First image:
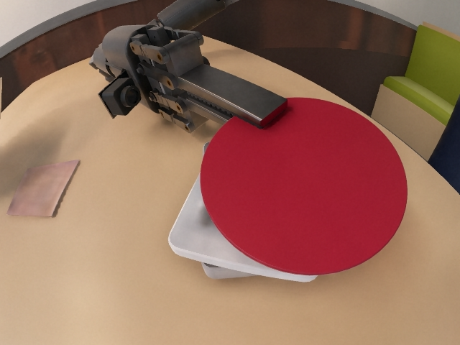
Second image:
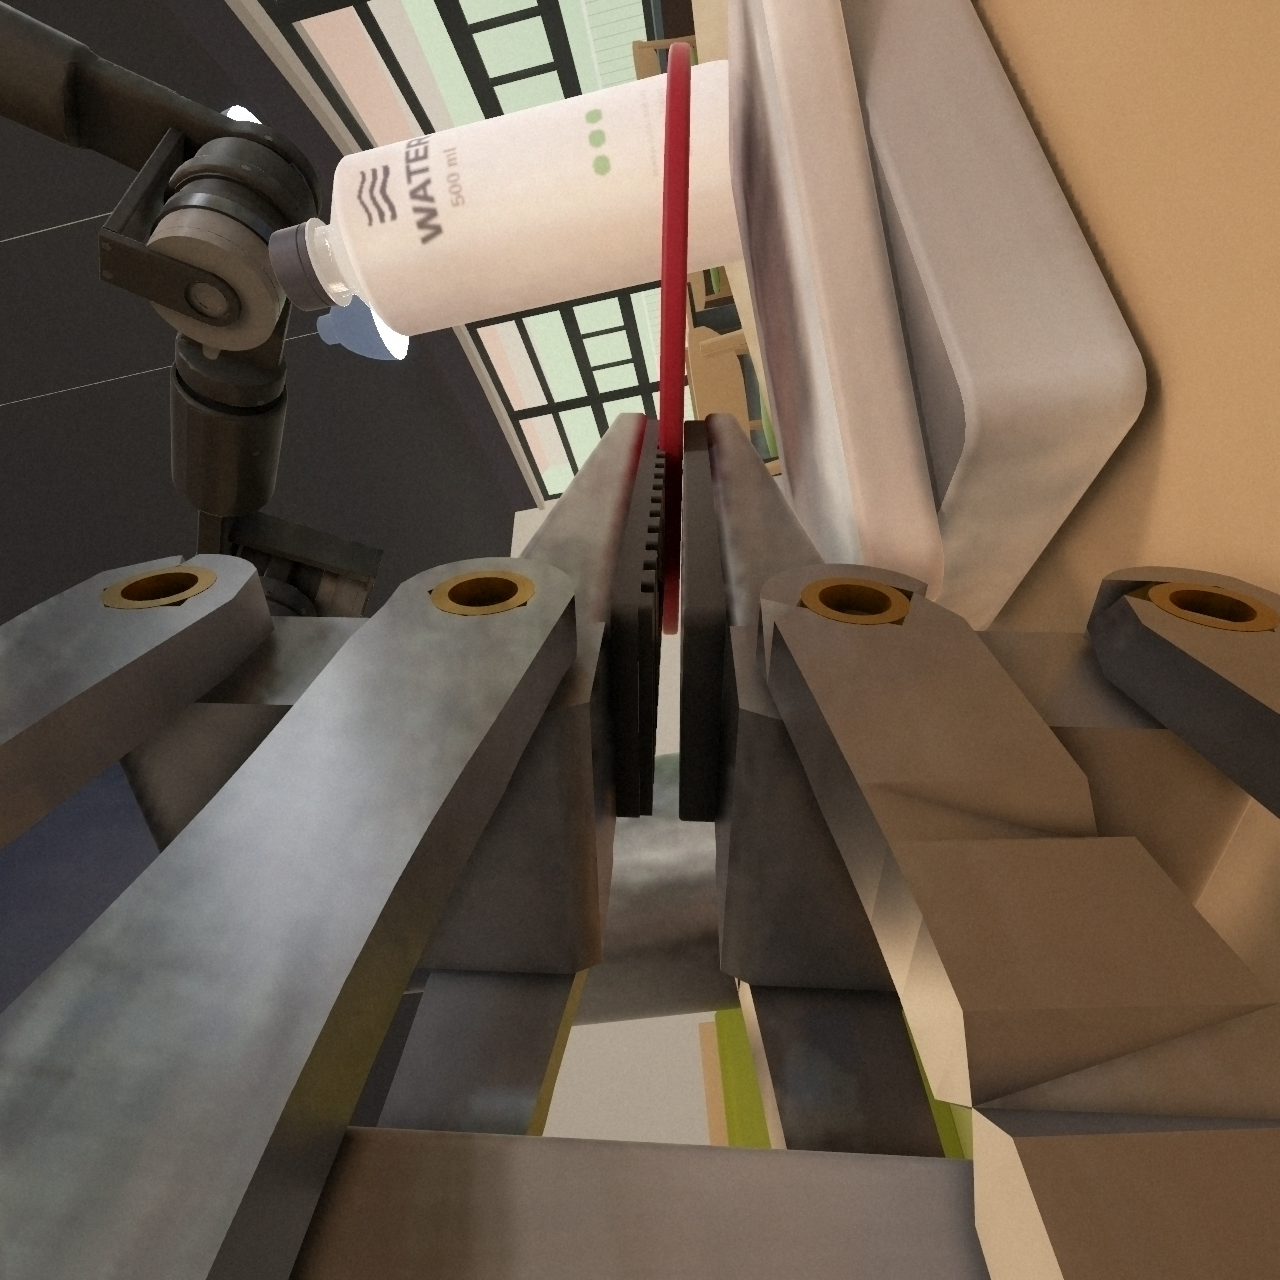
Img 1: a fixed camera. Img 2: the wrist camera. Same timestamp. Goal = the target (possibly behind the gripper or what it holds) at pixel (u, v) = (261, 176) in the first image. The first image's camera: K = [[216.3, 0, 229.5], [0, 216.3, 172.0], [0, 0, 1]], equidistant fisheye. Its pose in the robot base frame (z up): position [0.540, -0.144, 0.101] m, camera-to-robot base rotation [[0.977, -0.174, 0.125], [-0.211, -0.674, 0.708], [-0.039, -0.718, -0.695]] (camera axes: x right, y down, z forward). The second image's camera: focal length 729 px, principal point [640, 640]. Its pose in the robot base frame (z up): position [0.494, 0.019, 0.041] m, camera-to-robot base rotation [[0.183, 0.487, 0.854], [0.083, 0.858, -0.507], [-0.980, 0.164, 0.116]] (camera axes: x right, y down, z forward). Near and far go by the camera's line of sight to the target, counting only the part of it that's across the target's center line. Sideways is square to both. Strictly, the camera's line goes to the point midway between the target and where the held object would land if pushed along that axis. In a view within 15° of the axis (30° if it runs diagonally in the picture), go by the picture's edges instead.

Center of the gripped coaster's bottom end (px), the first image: [308, 164]
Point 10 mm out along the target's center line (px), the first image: [263, 161]
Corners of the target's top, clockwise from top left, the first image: [225, 121], [319, 133], [324, 279], [161, 245]
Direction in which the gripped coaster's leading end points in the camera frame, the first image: [0.16, 0.59, 0.79]
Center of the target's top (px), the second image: [778, 323]
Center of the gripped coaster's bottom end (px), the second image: [683, 376]
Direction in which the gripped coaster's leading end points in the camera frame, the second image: [1.00, 0.02, -0.05]
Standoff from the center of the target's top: 15.1 mm
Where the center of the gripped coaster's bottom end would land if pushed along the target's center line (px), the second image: [768, 358]
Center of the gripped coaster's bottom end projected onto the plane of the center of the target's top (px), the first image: [301, 187]
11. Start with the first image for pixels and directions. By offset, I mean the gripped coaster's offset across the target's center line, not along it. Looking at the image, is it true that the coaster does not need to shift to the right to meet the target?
Yes
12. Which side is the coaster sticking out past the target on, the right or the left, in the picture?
right
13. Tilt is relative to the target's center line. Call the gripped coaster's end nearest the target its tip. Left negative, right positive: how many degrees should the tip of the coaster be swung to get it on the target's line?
-4°
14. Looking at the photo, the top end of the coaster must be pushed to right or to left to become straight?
right
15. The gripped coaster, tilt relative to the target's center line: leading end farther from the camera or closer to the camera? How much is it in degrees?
11° farther
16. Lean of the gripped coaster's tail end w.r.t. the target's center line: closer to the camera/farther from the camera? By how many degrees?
11° closer
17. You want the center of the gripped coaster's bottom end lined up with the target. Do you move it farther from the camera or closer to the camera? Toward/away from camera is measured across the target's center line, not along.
Farther
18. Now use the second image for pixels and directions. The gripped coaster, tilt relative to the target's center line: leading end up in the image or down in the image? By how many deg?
11° down
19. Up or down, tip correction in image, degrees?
Up 11°
